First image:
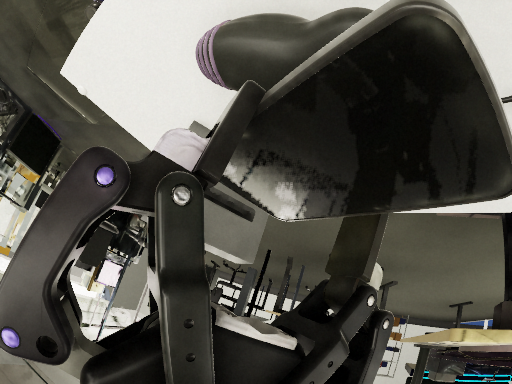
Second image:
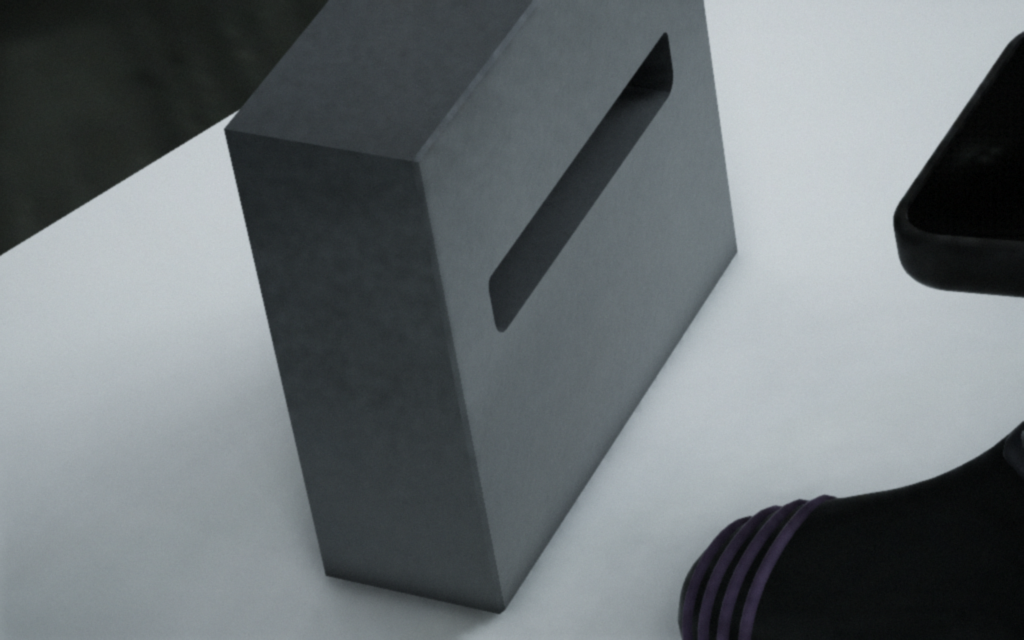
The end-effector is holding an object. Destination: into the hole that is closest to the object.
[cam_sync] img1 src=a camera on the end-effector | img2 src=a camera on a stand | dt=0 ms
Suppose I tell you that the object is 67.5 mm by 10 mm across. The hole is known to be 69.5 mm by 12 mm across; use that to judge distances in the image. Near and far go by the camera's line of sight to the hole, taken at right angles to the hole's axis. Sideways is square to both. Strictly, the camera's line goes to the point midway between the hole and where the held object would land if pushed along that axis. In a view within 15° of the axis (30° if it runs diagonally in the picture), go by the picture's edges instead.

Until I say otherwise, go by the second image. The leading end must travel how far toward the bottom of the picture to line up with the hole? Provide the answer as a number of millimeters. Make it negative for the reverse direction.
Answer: 14.8
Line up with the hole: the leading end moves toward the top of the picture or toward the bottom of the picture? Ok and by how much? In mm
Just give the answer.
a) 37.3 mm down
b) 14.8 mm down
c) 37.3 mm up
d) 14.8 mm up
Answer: b
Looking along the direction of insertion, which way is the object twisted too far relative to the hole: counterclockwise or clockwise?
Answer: clockwise
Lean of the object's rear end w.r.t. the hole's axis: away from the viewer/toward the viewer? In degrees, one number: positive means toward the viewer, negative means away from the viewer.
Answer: 3
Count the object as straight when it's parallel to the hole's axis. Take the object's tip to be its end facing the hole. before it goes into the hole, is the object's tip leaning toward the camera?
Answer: no
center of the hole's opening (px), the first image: [220, 198]
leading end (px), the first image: [242, 188]
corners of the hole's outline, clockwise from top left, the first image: [187, 172], [256, 210], [252, 222], [180, 185]
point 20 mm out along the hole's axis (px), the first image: [231, 193]
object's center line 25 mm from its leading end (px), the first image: [263, 181]
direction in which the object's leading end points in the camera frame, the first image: [-0.48, 0.13, 0.87]
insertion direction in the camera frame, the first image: [-0.52, 0.21, 0.83]
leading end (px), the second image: [955, 145]
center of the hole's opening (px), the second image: [585, 180]
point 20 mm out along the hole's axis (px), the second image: [698, 199]
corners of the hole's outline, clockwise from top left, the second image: [666, 28], [675, 87], [498, 341], [487, 281]
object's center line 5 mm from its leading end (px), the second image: [986, 148]
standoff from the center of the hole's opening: 60.9 mm
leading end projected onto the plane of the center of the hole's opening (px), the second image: [599, 89]
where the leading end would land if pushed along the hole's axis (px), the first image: [205, 205]
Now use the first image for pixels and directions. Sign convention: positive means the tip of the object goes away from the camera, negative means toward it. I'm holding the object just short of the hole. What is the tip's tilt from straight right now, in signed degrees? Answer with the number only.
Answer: 5
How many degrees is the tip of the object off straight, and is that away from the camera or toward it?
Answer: 5°, away from the camera
